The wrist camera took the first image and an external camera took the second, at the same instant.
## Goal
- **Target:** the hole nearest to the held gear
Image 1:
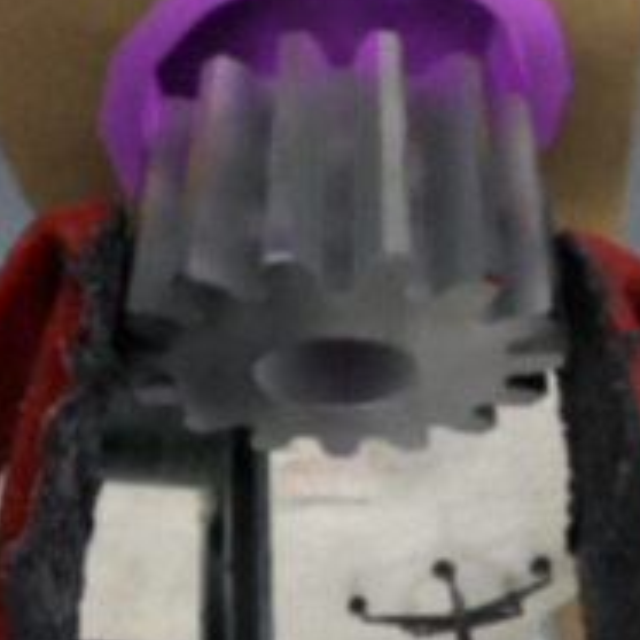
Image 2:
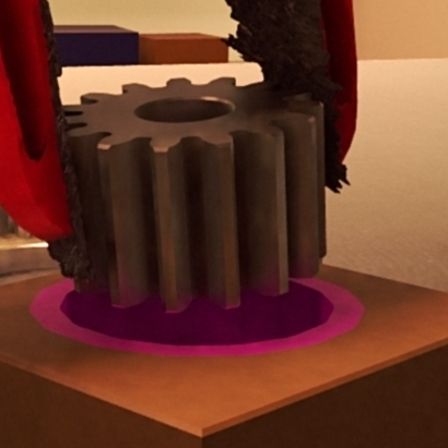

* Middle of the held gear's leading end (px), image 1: (342, 167)
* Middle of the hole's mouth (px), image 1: (338, 122)
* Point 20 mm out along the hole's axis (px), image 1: (362, 265)
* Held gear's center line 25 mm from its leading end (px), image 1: (338, 377)
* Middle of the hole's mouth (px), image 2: (197, 303)
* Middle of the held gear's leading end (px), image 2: (193, 259)
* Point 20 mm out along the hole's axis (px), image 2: (198, 182)
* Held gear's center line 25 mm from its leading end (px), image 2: (184, 108)
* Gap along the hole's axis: 0.0073 m
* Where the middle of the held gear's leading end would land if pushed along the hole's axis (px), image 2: (193, 303)
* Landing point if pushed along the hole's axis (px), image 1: (334, 119)

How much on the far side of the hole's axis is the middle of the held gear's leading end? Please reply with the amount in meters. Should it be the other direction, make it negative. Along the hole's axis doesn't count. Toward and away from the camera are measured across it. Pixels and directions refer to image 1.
-0.0006

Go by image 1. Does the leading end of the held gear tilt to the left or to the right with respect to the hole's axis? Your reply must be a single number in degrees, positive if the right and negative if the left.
8

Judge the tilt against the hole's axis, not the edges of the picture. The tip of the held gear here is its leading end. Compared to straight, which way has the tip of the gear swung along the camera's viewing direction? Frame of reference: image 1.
Toward the camera

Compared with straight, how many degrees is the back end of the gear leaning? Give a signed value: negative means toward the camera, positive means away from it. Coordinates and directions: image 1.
+3°

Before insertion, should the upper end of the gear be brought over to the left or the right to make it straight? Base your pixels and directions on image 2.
right

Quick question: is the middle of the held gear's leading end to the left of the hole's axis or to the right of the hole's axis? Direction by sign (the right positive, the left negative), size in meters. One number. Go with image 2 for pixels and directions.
-0.0006

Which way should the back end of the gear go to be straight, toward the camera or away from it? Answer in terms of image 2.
Away from the camera, by 7°.

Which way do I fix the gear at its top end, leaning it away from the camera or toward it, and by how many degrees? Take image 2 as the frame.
Away from the camera, 7°
